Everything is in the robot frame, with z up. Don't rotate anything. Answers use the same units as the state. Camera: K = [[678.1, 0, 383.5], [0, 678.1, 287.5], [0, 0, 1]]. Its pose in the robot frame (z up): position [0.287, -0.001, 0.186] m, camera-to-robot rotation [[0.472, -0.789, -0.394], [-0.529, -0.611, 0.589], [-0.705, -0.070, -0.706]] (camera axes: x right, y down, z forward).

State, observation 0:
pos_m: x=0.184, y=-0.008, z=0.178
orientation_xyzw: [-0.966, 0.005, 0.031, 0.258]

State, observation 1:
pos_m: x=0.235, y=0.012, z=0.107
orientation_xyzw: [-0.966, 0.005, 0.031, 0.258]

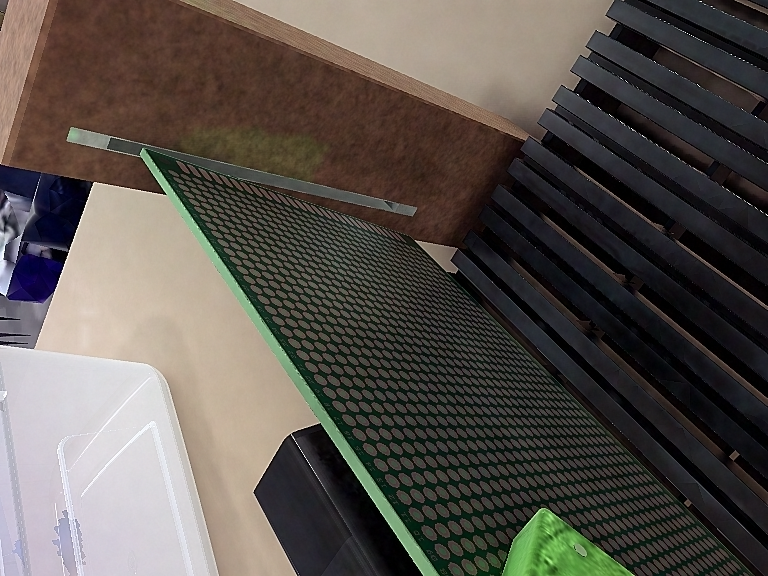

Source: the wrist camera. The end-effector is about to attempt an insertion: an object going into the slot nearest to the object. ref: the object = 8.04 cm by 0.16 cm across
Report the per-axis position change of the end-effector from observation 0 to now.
x=0.051, y=0.020, z=-0.071

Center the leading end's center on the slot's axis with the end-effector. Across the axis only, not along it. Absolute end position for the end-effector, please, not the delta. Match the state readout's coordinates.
x=0.235, y=0.012, z=0.109

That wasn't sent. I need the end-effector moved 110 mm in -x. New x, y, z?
x=0.125, y=0.012, z=0.107
